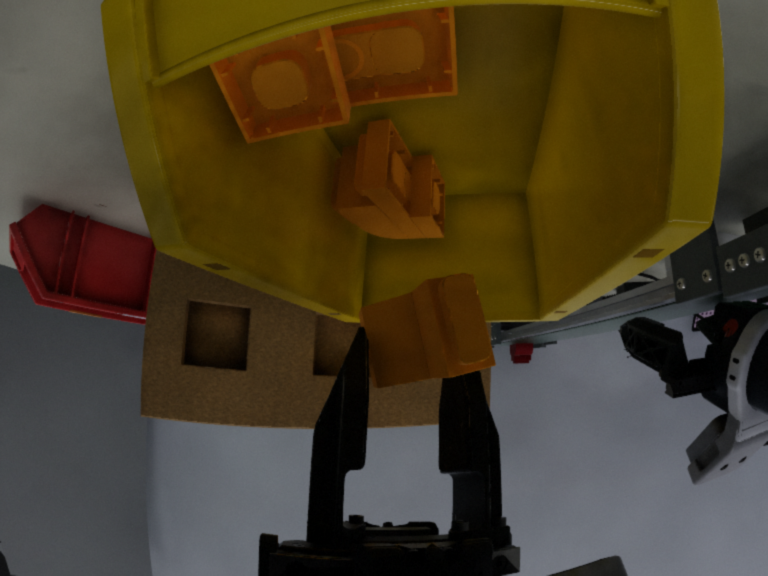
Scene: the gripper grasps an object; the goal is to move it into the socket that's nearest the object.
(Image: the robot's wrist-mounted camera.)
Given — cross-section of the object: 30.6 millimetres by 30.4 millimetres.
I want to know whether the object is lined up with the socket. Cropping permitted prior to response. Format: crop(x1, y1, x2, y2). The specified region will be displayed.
crop(220, 210, 530, 520)
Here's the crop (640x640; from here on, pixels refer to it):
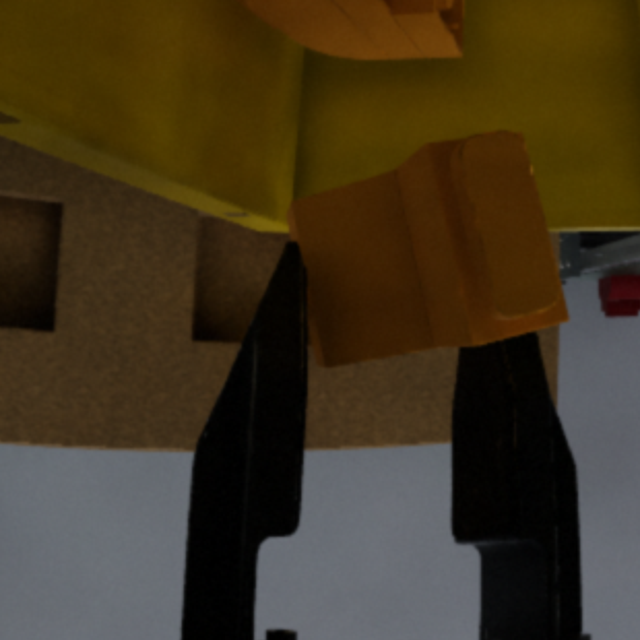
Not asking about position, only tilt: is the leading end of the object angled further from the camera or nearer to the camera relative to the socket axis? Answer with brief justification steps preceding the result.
If it were straight, the object would be seen about 26° from end-on
It's seen about 14° from end-on
Its tail end leans 26 - 14 = 12° nearer to the camera, so its leading end points further from the camera
Final answer: further
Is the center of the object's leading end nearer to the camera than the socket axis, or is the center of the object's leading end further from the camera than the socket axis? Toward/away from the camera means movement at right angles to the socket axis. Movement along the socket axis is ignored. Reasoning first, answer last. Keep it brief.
Leading end at (376, 274), socket at (258, 280)
Gap along the axis ≈ 69.8 mm
Pushed straight in, it lands at (268, 283)
Its miss has a component of 9.5 px further from the camera
Scale that way ≈ 3.39 px/mm
Offset = 9.5 / 3.39 = 2.8 mm
Final answer: further
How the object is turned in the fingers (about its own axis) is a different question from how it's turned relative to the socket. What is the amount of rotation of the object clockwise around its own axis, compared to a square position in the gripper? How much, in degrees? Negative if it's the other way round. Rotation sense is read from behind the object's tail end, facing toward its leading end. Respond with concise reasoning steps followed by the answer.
Across its leading end, its midline runs from (360, 199) to (393, 350)
Square in the fingers, that would run from (382, 199) to (370, 351)
So it's rolled about 17° anticlockwise
Final answer: -17
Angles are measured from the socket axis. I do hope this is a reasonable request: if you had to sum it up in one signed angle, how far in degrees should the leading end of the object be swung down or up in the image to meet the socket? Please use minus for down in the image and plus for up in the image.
+5°
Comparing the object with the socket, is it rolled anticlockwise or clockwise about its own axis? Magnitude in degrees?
anticlockwise, 13 degrees
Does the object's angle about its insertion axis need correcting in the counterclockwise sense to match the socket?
No.
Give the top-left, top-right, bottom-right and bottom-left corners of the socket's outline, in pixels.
(198, 210), (321, 222), (316, 346), (191, 341)
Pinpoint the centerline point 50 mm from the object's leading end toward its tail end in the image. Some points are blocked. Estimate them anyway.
(458, 233)
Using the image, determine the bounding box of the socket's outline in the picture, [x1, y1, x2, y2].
[191, 210, 321, 346]
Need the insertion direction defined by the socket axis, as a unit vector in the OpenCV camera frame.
[-0.39, 0.18, 0.90]
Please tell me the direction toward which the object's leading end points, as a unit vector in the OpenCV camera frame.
[-0.16, 0.25, 0.95]
